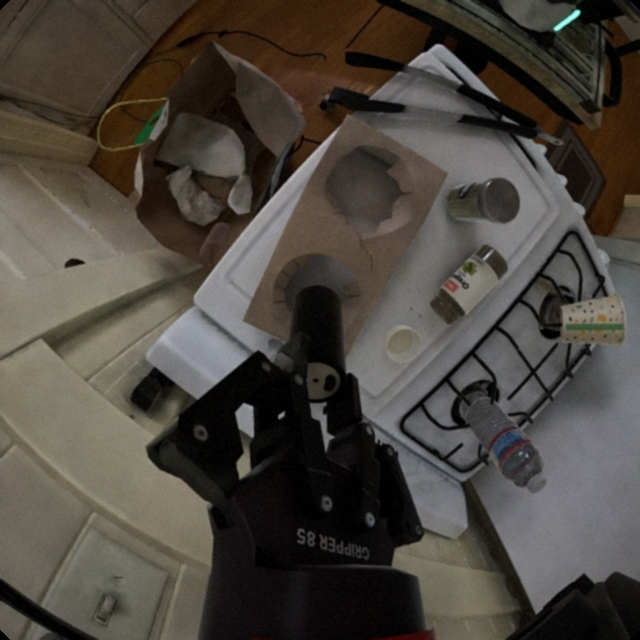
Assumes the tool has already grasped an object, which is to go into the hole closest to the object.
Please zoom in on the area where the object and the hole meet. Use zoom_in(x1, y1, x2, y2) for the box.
zoom_in(160, 190, 380, 410)
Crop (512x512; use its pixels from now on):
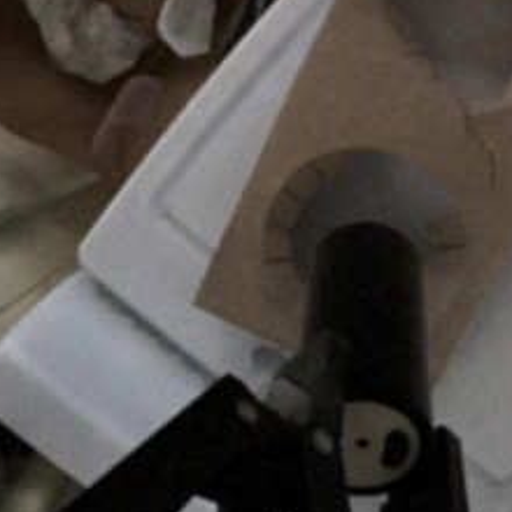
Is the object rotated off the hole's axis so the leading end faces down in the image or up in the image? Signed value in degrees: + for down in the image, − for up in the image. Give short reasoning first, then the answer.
Leading end at (366, 271)
50 mm back along its center line: (363, 352)
If it were straight, that would be at (368, 317)
The difference has a component of 36.7 px down in the image
At about 3.19 px/mm, that's 36.7 / 3.19 = 11.5 mm
Its rear end leans asin(11.5 / 50) = 13° that way, so its leading end points up in the image
Answer: -13
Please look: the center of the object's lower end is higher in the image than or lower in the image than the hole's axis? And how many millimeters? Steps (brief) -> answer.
Leading end at (366, 271), hole at (365, 251)
Gap along the axis ≈ 26.5 mm
Pushed straight in, it lands at (365, 253)
Its miss has a component of 2.6 px down in the image
Scale that way ≈ 2.47 px/mm
Offset = 2.6 / 2.47 = 1.1 mm
Answer: lower, 1.1 mm
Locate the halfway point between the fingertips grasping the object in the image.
(368, 403)
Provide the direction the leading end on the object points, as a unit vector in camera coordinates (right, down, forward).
[0.01, -0.52, 0.86]
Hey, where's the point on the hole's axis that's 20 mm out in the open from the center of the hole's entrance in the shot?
(366, 264)
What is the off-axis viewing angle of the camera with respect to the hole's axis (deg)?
14 degrees
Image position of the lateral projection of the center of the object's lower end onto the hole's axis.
(366, 268)
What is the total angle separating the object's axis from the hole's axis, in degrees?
13 degrees
